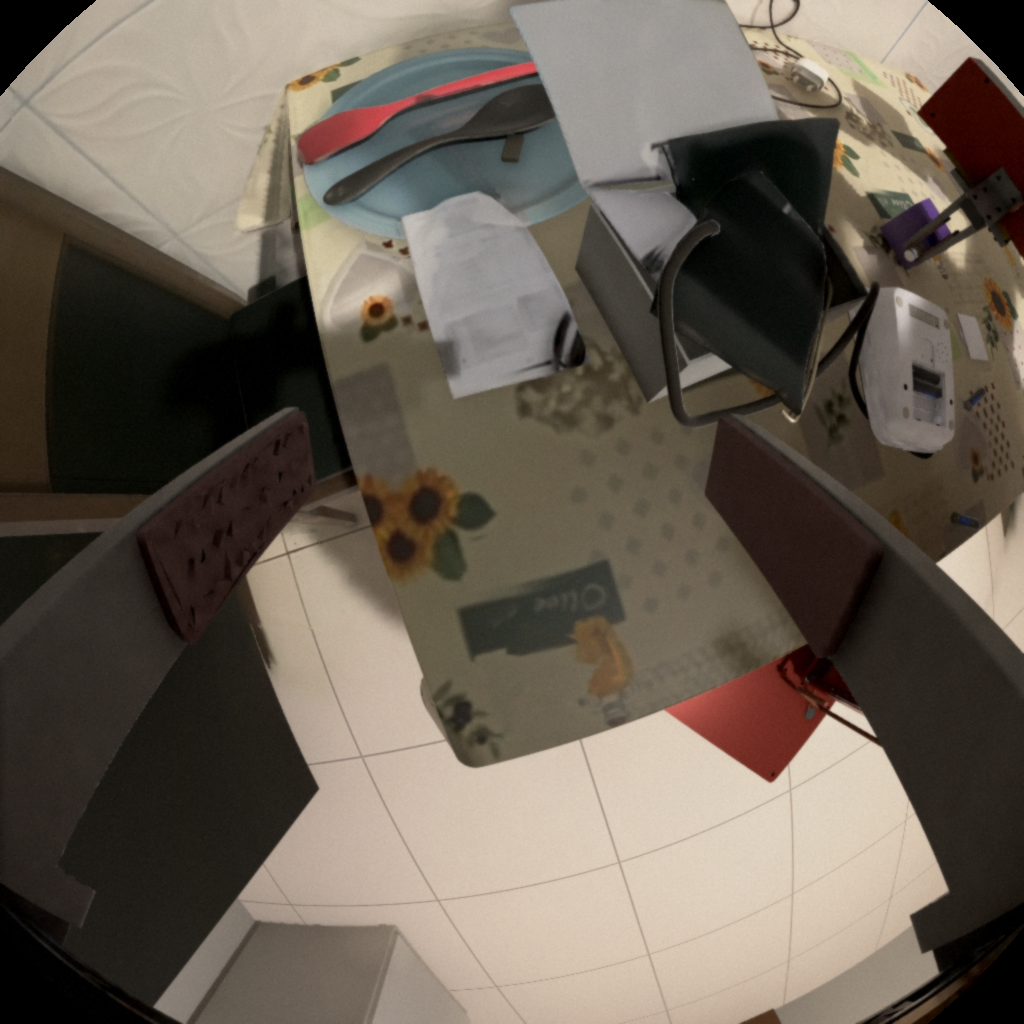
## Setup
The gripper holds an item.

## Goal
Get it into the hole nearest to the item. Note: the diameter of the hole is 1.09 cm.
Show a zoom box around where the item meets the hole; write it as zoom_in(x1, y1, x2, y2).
zoom_in(870, 210, 970, 310)
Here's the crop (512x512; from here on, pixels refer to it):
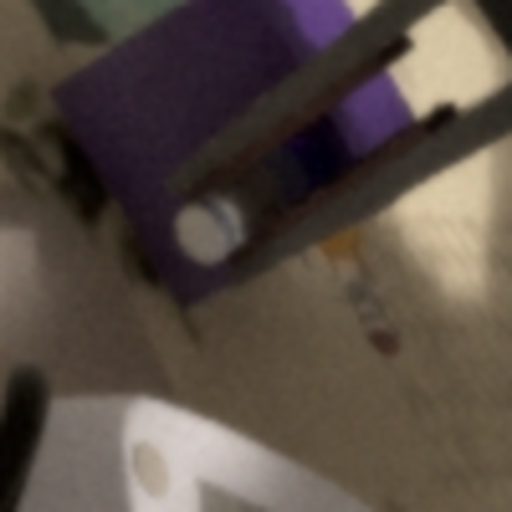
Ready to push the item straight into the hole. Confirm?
No. Shift the item 1.7 mm right and 4.3 mm toward the top of the picture. Then push it straight in.
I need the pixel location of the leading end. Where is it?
[285, 170]
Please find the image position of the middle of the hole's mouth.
[310, 166]
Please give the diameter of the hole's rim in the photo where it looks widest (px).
62 px
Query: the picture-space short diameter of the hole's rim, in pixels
45 px
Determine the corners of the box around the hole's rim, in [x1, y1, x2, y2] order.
[284, 137, 335, 194]
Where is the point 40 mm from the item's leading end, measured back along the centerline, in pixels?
[208, 229]
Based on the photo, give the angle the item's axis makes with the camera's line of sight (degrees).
29°
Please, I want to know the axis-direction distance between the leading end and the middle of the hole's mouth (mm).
2.4 mm
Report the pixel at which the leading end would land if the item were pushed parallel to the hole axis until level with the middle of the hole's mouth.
[290, 167]
